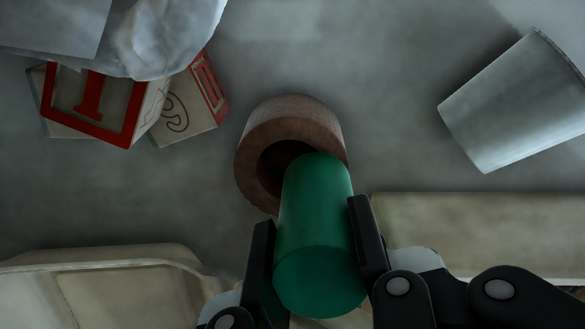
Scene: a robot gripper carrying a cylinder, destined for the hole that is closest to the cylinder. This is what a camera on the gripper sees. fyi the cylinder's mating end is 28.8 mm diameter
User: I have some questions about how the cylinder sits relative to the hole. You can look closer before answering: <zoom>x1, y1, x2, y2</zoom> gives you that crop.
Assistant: <zoom>180, 79, 430, 329</zoom>
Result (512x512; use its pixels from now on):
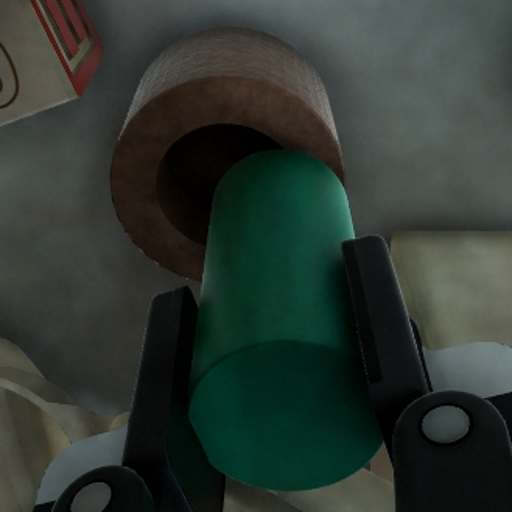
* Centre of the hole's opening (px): x=227, y=189
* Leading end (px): x=279, y=209
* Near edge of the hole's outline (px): x=225, y=122
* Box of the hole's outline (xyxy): [155, 123, 299, 250]
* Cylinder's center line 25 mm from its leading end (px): x=283, y=278
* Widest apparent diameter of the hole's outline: 143 px
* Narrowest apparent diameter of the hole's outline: 125 px
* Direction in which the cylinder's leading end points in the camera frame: [0.03, -0.46, 0.89]
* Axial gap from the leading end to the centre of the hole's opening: 0.4 mm
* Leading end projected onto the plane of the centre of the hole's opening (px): x=279, y=208
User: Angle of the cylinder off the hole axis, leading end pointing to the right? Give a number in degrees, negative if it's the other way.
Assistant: 0.5
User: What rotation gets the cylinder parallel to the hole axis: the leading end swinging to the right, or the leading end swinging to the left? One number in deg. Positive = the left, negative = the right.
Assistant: 0.5
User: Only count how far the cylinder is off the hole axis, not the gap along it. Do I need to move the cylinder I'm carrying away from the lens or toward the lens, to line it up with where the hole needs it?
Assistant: I need to move it toward the lens.
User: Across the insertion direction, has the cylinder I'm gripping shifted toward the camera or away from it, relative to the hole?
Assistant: It has shifted away from the camera.
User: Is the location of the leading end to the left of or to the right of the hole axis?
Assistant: Right
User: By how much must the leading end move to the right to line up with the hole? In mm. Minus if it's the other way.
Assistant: -10.9
